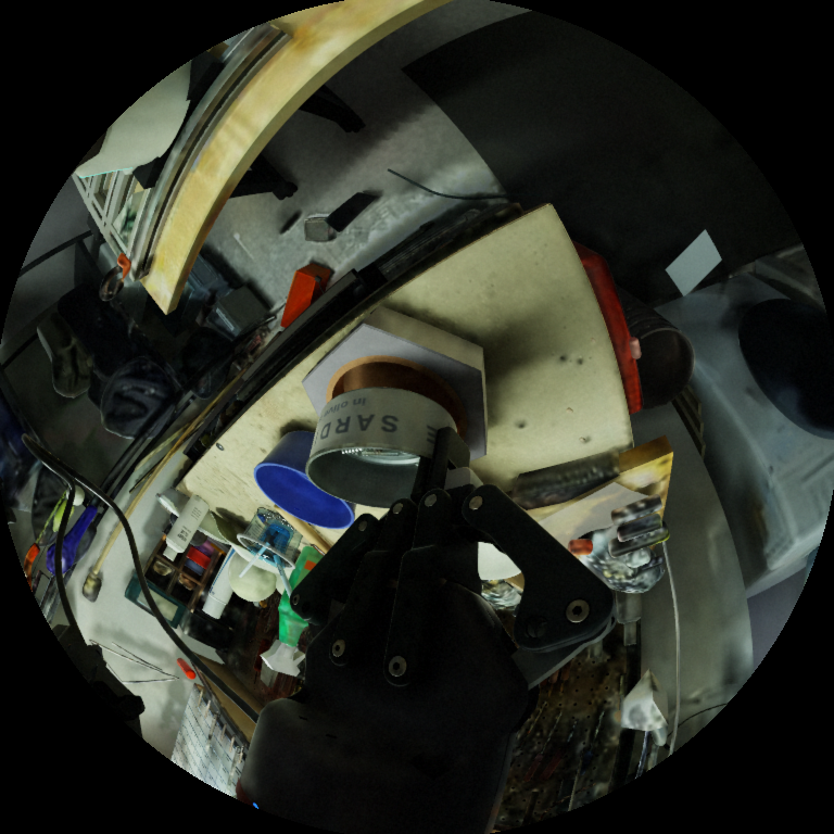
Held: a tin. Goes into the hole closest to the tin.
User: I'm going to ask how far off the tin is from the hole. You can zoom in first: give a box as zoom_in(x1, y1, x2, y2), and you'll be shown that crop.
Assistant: zoom_in(300, 250, 550, 500)
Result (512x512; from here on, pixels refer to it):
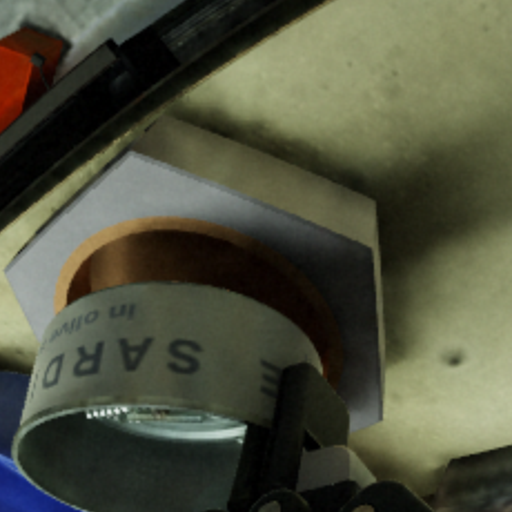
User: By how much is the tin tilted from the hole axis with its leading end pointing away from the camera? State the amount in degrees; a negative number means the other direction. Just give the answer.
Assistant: -8.2
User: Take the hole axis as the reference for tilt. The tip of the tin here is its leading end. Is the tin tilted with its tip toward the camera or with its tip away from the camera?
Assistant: It's tilted 8.2° with its tip toward the camera.
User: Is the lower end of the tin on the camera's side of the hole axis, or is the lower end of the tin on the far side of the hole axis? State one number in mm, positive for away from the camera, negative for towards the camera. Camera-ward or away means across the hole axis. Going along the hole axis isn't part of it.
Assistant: -1
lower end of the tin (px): (180, 370)
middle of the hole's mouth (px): (191, 347)
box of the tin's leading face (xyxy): [43, 278, 319, 433]
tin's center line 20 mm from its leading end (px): (173, 432)
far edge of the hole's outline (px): (161, 423)
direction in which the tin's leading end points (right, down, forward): [0.03, -0.81, 0.58]
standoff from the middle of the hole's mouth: 11 mm
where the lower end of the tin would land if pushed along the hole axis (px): (190, 345)
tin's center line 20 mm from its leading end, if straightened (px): (159, 422)
